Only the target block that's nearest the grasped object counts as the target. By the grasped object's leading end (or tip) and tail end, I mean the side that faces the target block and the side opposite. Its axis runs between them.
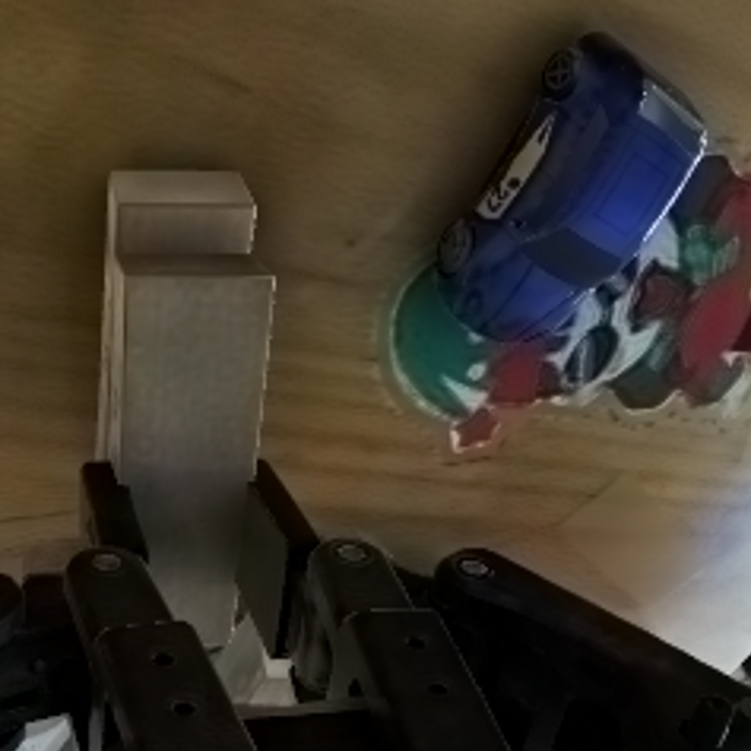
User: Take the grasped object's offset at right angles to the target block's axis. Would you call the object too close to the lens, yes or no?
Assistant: No
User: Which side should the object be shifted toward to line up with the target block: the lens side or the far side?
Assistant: the lens side
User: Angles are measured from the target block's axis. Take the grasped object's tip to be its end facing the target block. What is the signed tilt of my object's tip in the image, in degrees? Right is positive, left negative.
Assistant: -5°
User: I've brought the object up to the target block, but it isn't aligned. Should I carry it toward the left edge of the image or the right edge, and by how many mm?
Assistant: The right edge, 2.4 mm
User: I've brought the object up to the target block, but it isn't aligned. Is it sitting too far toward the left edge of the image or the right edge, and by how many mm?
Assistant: The left edge, 2.4 mm
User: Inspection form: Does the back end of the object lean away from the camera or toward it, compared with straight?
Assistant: The back end leans 14° toward the camera.
